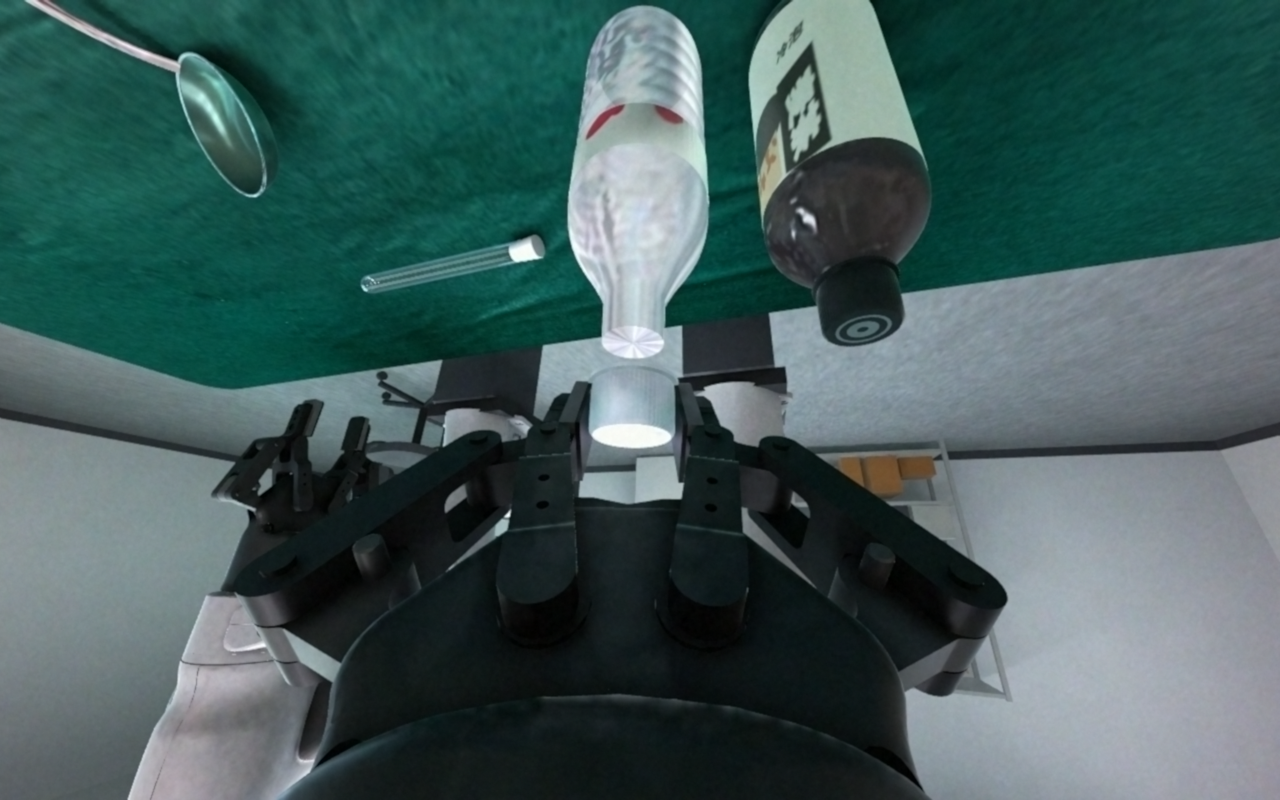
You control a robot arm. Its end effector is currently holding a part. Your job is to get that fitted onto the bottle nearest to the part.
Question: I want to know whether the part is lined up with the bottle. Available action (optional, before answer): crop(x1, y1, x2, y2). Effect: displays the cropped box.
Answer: crop(530, 280, 750, 500)
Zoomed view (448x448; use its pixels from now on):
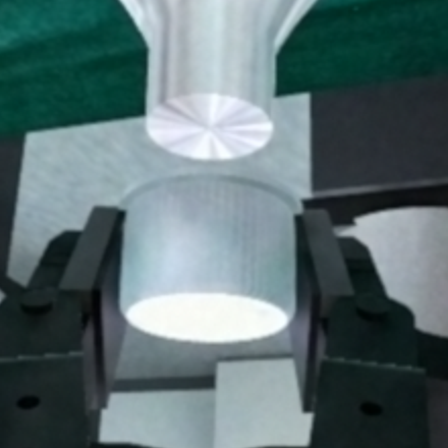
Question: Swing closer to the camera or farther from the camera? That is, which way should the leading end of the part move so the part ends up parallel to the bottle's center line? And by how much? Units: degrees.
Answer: Closer, 1 deg
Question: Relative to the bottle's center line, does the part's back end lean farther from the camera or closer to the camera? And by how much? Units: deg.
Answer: Closer, 1 deg
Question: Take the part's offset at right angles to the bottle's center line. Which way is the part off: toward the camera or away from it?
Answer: Toward the camera, 5.4 mm.
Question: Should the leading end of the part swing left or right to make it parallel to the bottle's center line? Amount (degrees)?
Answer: 0 deg
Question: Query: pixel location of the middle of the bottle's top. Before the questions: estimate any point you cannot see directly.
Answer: (209, 129)
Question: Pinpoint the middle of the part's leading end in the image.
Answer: (210, 208)
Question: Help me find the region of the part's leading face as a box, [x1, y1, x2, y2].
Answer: [119, 165, 301, 243]
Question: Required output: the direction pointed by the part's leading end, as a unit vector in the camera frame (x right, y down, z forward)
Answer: [0.02, -0.92, 0.38]
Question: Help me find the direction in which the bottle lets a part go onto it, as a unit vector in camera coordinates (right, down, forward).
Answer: [0.03, -0.93, 0.37]
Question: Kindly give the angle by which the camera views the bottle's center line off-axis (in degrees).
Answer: 60 deg
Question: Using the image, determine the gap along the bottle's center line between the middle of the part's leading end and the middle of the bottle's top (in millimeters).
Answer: 20.2 mm
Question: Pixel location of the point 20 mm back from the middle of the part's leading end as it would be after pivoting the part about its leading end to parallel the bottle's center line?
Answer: (206, 309)
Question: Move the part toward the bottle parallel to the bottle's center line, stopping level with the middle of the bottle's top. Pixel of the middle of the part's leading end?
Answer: (214, 116)
